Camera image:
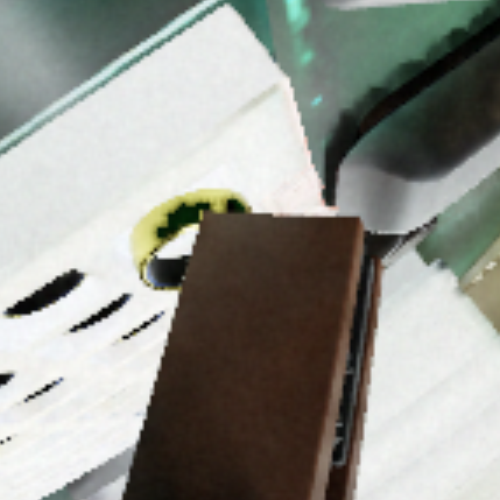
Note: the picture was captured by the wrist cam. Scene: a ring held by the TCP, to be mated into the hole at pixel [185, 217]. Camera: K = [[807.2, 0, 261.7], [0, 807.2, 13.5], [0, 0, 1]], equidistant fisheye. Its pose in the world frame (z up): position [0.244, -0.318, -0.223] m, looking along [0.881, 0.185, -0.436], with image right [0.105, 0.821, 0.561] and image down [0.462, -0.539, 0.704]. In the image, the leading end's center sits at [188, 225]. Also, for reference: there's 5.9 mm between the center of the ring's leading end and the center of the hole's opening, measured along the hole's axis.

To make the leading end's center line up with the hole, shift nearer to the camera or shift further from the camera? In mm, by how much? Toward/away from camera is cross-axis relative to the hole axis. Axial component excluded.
Hard to tell from this view: probably between 9.0 mm further and 20.0 mm further. I'd look again from closer, or from another side.
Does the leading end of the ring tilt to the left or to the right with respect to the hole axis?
right
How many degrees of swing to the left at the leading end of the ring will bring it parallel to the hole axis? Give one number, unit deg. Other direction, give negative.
9.4
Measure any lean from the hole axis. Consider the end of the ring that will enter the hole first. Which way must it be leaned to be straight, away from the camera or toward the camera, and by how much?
Toward the camera, 13.9°
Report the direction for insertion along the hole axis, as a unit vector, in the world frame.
[0.00, 0.00, -1.00]
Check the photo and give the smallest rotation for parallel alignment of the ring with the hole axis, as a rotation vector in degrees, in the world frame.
[-9, 14, 0]
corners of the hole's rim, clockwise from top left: [107, 243], [229, 160], [251, 195], [147, 266]
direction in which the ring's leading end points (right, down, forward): [-0.38, -0.65, 0.66]
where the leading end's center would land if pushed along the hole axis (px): [171, 200]
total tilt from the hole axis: 16.8 degrees
